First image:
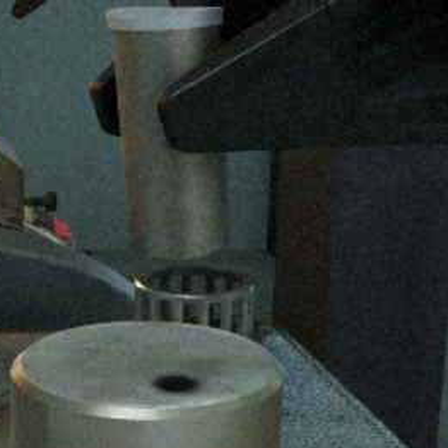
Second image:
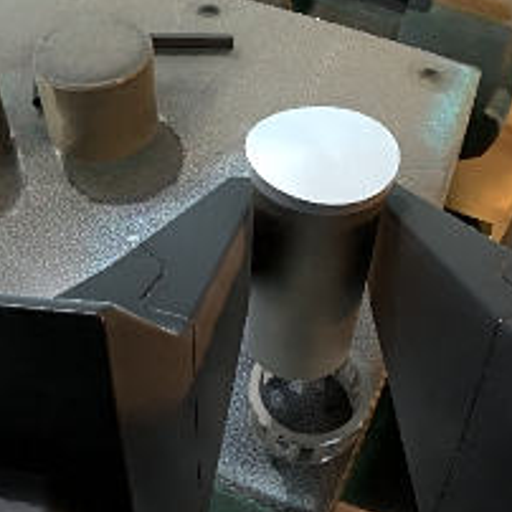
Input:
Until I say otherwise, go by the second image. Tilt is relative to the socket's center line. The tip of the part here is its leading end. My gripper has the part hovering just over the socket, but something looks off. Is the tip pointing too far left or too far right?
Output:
Too far right.

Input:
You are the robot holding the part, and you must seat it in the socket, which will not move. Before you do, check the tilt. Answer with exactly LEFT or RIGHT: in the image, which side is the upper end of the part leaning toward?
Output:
LEFT

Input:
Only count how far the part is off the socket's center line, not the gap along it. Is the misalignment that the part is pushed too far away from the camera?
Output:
Yes

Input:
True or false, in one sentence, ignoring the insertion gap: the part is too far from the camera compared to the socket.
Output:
True, it is too far from the camera.

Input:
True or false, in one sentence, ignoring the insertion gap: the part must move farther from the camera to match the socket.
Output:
False, it must not move farther from the camera.

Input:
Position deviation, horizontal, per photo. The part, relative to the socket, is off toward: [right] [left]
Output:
Left

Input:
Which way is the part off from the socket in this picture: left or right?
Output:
left

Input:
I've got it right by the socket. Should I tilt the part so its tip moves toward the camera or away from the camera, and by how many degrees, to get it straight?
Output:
Tip away from the camera, 7°

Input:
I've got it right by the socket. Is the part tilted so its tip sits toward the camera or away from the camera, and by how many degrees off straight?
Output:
Tip toward the camera, 7°
